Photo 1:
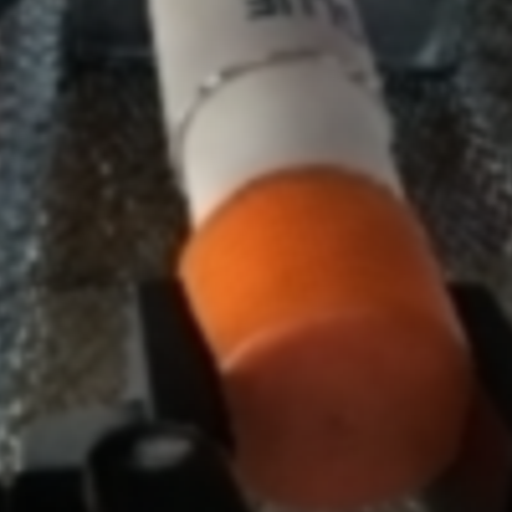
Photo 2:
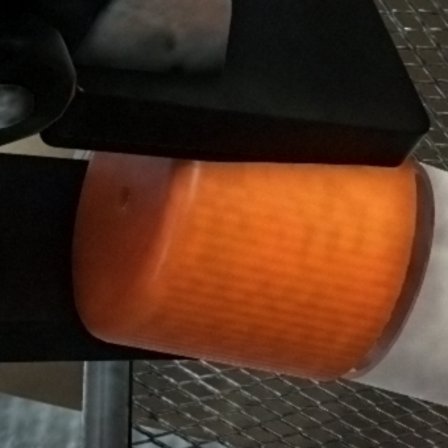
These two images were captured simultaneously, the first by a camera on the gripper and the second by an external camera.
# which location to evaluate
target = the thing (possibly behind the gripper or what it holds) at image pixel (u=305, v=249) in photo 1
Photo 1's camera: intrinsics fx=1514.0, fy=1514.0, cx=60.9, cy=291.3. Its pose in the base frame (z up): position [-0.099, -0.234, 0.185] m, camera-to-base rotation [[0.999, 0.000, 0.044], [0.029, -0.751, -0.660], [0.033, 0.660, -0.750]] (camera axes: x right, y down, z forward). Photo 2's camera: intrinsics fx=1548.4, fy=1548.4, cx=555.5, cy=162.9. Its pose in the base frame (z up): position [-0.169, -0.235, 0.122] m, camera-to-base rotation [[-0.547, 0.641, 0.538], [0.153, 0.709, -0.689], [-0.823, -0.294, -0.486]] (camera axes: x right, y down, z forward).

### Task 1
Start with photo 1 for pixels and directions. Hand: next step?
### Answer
Swing the held cap's back end 6 degrees away from the camera, pivoting on its leading end. Move the held cap 1 mm right. Then push it straight on.
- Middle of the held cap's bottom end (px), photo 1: [303, 276]
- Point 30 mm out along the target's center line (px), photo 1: [353, 446]
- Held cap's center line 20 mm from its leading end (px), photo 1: [333, 391]
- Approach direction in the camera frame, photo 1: [-0.03, -0.66, 0.75]
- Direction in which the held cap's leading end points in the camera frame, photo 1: [-0.02, -0.58, 0.81]
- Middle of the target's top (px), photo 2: [375, 267]
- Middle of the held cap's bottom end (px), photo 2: [346, 248]
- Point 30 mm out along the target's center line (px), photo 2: [99, 185]
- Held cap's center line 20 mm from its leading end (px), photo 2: [165, 206]
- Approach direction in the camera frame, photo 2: [0.82, 0.29, 0.49]
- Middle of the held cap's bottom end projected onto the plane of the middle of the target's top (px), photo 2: [378, 257]
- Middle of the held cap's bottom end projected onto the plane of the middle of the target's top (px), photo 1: [297, 254]
